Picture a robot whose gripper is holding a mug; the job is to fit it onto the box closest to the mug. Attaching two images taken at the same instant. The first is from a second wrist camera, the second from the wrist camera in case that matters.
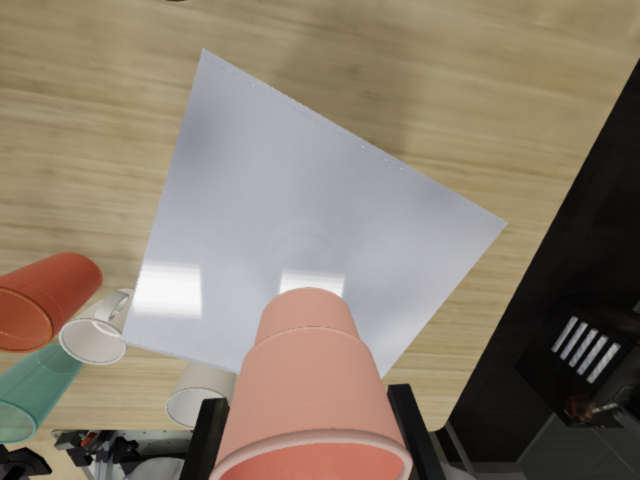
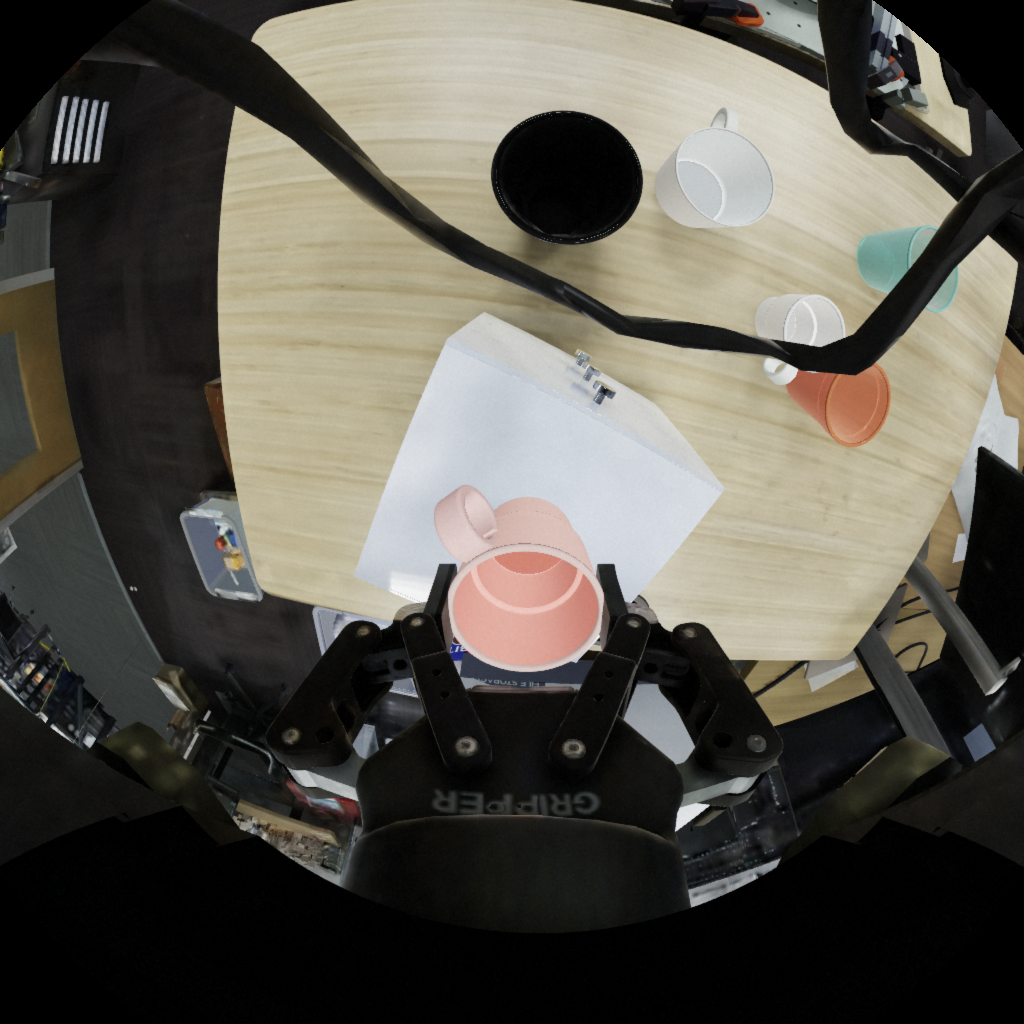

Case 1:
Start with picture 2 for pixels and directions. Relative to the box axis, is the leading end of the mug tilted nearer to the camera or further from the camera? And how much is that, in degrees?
7° further
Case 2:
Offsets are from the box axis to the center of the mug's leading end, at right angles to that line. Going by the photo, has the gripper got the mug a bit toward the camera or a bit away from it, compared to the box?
A bit toward the camera, 11 mm.
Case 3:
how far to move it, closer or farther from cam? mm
farther, 11 mm
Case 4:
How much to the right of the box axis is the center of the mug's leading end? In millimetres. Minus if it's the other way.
+1
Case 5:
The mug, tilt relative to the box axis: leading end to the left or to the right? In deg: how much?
0°
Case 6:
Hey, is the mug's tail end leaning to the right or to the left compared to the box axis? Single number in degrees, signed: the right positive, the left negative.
0
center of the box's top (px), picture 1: (306, 284)
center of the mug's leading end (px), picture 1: (306, 319)
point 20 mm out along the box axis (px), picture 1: (308, 307)
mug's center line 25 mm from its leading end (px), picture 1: (308, 363)
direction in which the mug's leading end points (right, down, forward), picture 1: [-0.08, -0.51, 0.86]
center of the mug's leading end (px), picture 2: (527, 537)
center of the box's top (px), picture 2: (526, 537)
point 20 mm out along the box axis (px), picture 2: (525, 559)
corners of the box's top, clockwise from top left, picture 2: (446, 337), (725, 489), (576, 663), (353, 576)
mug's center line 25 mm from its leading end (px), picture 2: (527, 562)
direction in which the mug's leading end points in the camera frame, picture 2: [0.05, -0.41, 0.91]
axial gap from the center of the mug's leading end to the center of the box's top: 16 mm
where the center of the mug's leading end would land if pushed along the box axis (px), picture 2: (528, 521)
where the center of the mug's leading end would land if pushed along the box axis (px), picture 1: (305, 300)
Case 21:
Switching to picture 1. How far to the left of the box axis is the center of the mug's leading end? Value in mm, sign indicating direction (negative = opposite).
+1
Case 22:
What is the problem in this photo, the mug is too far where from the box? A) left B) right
A
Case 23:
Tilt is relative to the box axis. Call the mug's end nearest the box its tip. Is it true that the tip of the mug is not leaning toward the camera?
No
